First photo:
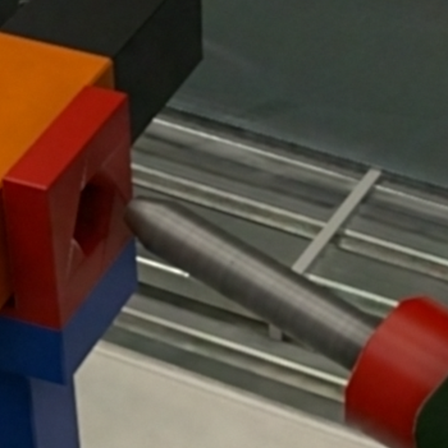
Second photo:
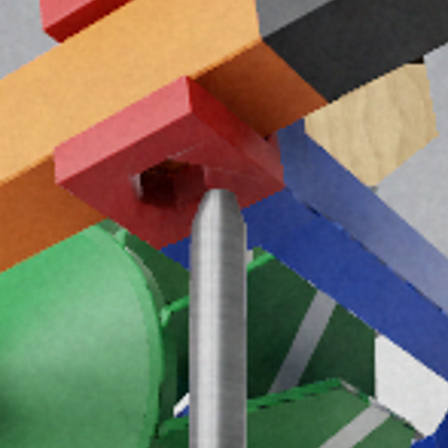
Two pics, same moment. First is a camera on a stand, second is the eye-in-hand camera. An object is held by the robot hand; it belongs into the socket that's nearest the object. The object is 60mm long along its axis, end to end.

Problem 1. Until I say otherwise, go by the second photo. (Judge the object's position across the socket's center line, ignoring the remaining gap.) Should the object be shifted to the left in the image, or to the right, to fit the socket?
It should be shifted to the left.
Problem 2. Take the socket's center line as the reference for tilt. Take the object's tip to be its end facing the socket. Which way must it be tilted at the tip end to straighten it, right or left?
left
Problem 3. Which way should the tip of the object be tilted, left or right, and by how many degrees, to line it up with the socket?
Left, 8.0 degrees
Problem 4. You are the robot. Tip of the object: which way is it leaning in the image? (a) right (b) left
a
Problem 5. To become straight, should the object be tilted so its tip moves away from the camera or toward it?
It should be tilted so its tip moves away from the camera.
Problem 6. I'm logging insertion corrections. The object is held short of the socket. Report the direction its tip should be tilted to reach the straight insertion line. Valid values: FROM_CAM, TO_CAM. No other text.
FROM_CAM
